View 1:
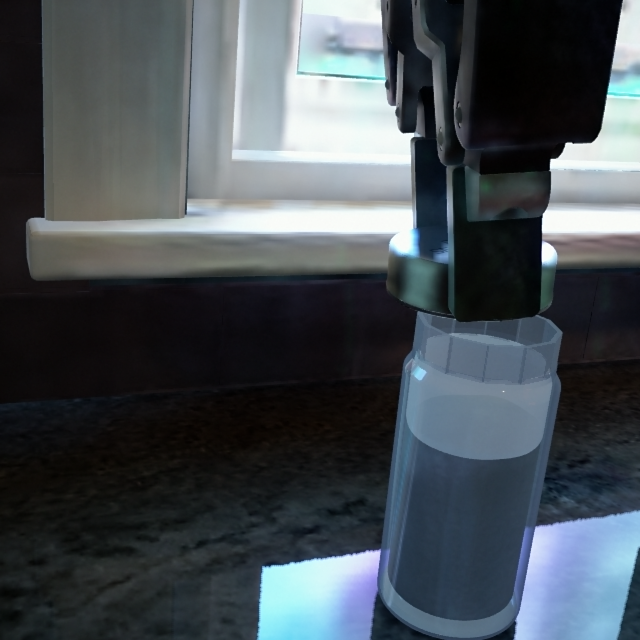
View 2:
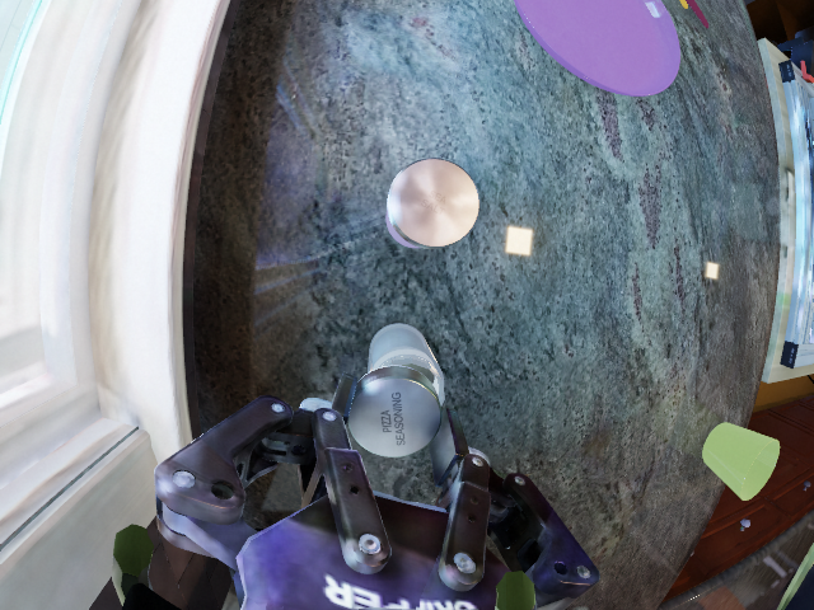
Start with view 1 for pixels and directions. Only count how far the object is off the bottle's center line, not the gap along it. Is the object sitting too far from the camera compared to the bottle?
Yes

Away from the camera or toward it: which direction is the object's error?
Away from the camera.

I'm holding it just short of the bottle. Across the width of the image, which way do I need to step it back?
To the right.

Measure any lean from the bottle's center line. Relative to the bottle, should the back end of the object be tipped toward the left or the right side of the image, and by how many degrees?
Toward the right side, 3 degrees

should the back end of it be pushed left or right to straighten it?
right

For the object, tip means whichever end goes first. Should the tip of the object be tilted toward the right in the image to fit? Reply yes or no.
no

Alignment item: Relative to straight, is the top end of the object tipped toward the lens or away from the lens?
The top end is tipped 2° toward the lens.

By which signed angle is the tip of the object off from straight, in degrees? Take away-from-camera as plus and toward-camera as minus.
+2°
